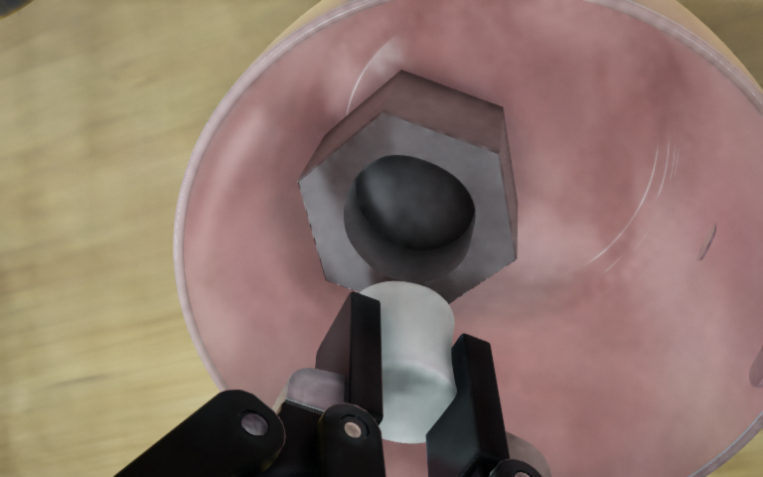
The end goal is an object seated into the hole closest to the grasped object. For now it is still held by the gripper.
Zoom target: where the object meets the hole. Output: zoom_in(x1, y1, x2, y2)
zoom_in(200, 0, 670, 470)
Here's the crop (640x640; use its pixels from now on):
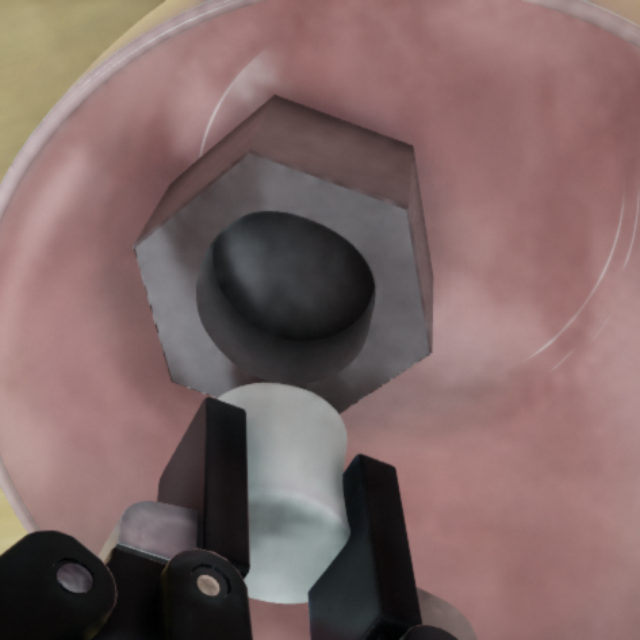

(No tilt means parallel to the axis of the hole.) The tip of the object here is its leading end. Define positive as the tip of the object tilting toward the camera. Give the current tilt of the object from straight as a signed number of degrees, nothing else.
8.4

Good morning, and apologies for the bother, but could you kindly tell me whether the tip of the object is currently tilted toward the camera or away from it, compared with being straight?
Toward

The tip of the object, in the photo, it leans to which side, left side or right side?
left

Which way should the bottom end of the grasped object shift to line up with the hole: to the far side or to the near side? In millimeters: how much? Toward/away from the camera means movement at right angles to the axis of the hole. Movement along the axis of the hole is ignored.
near side, 20.5 mm

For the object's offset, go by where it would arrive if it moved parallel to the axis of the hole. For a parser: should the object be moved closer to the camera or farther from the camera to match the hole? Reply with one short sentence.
It should be moved closer to the camera.
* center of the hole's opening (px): [282, 300]
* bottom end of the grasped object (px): [268, 434]
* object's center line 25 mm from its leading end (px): [266, 538]
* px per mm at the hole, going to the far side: 4.7
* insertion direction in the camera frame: [0.15, -0.47, 0.87]
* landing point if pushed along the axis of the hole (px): [278, 395]
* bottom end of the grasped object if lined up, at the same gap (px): [272, 336]
